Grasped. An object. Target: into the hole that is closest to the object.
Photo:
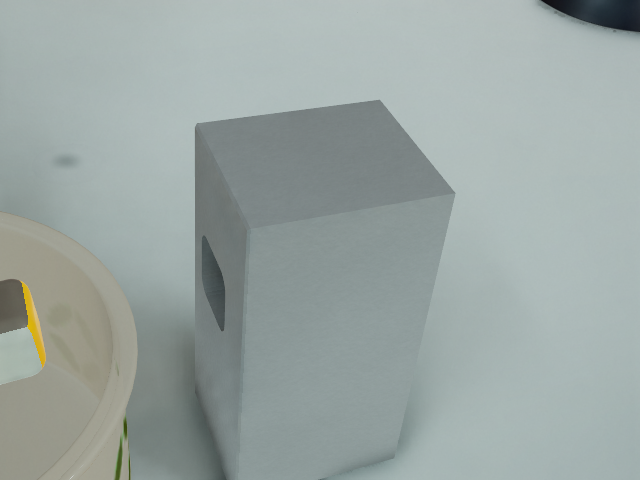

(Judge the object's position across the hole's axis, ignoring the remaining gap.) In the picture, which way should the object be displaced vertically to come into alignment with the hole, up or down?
Up
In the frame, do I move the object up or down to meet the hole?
up
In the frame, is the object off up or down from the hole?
down
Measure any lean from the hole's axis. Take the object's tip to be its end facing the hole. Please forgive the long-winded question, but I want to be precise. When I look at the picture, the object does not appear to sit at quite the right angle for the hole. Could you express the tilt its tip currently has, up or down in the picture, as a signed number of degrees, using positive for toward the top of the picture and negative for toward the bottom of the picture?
+3°
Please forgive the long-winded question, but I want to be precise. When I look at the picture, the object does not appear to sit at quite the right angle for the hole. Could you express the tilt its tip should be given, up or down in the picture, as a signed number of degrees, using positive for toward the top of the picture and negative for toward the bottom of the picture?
-3°
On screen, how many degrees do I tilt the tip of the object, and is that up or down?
3°, down
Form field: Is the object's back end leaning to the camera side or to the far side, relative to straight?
The back end leans 4° to the far side.
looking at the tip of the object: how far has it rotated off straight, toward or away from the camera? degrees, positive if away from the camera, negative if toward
-4°
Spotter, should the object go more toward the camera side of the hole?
No
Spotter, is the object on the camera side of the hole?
Yes
